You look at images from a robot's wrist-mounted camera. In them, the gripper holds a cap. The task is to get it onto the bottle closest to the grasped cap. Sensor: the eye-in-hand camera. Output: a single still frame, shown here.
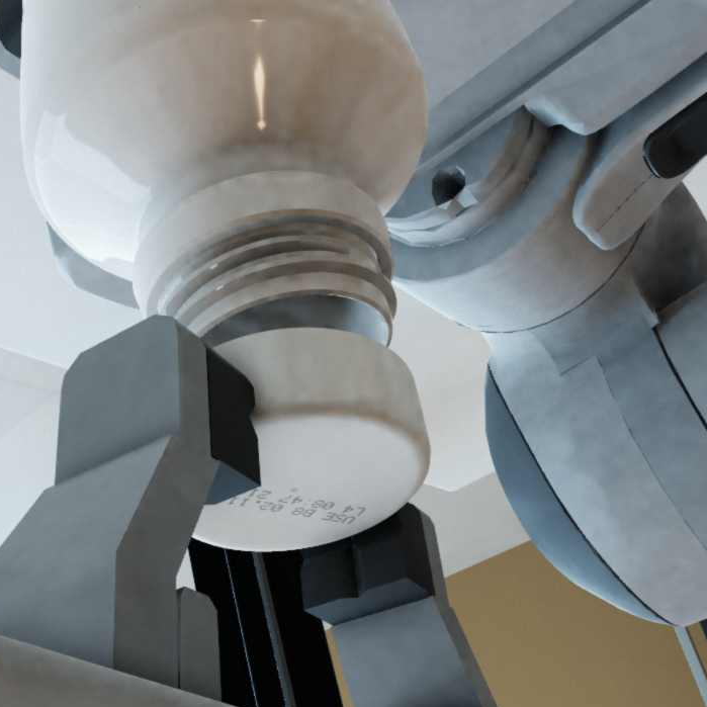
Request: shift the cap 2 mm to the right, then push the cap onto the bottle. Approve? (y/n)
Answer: No. Tilt the cap's tail end 4° to the right and 8° further from the camera, pivoting on its leading end. Then make that move, and push it straight on.
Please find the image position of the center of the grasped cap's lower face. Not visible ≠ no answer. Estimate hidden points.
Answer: (283, 413)
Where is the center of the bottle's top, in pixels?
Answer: (286, 357)
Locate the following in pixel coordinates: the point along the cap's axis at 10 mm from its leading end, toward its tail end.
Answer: (293, 472)
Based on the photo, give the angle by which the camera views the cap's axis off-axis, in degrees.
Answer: 55°
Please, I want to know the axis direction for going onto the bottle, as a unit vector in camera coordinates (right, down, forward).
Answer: [-0.24, -0.88, 0.42]
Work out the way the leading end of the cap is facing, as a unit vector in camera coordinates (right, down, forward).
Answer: [-0.16, -0.82, 0.55]
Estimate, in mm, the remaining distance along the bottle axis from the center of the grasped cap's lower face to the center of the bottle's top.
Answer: 9 mm
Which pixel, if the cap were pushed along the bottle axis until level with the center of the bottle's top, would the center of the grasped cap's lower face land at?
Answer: (270, 362)
